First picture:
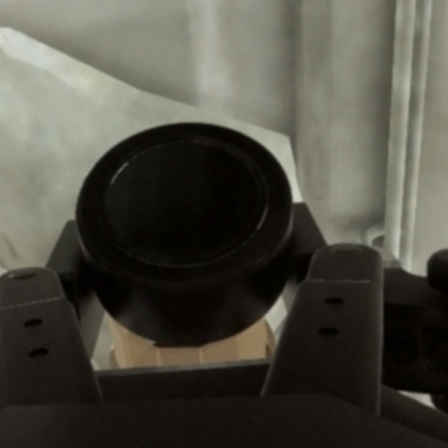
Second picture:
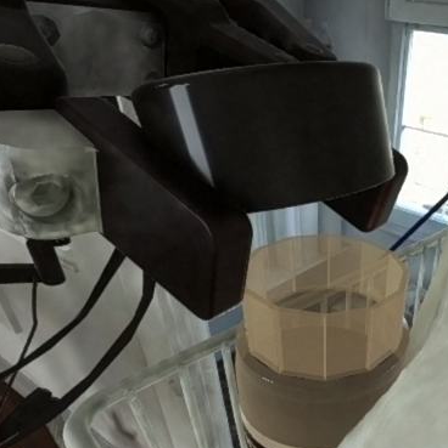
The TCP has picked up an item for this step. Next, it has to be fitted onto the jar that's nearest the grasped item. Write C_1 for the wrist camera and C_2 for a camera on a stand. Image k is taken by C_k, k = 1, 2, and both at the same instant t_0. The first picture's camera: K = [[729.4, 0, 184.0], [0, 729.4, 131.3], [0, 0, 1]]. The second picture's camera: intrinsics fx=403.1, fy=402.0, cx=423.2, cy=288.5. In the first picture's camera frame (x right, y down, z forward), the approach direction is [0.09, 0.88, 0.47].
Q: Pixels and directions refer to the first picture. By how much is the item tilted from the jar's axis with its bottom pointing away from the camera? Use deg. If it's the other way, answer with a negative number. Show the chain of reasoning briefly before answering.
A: Bottom at (189, 255)
20 mm back along its center line: (182, 196)
If it were straight, that would be at (181, 178)
The difference has a component of 14.7 px nearer to the camera
At about 2.66 px/mm, that's 14.7 / 2.66 = 5.5 mm
Its tail end leans asin(5.5 / 20) = 16° that way, so its bottom points further from the camera
Answer: 16

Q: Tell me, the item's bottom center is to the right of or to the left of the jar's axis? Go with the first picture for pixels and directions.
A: Right

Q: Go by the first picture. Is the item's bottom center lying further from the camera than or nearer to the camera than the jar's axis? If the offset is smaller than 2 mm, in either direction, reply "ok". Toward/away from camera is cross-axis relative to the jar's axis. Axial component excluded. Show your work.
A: The first picture: bottom at (189, 255), jar at (185, 294)
The second picture: bottom at (290, 188), jar at (326, 267)
Let g be the gap along the axis, d the offset away from the first picture's camera, and s the offset to the right in the first picture
s ≈ 1.9 mm
In the first picture it looks 8.2 mm out along the axis: 0.76 g + 0.65 d = 8.2
In the second picture it looks 16.6 mm out along the axis: 0.87 g - 0.31 d - 0.4 s = 16.6
Solving: g = 17.3 mm, d = -7.6 mm
Answer: Nearer

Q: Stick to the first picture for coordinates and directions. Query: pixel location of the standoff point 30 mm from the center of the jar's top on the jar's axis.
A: (174, 189)

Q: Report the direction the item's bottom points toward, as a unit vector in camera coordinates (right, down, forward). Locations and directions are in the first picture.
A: [0.08, 0.71, 0.70]

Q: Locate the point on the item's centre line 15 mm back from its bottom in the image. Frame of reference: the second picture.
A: (270, 110)

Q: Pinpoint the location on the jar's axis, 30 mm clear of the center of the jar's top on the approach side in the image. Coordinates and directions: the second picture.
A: (325, 131)

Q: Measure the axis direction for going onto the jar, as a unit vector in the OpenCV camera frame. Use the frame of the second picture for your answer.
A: [-0.13, 0.84, 0.53]

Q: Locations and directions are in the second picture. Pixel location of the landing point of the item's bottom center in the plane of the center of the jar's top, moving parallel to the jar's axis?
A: (294, 260)

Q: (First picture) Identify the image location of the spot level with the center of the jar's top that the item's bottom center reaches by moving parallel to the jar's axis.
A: (196, 315)
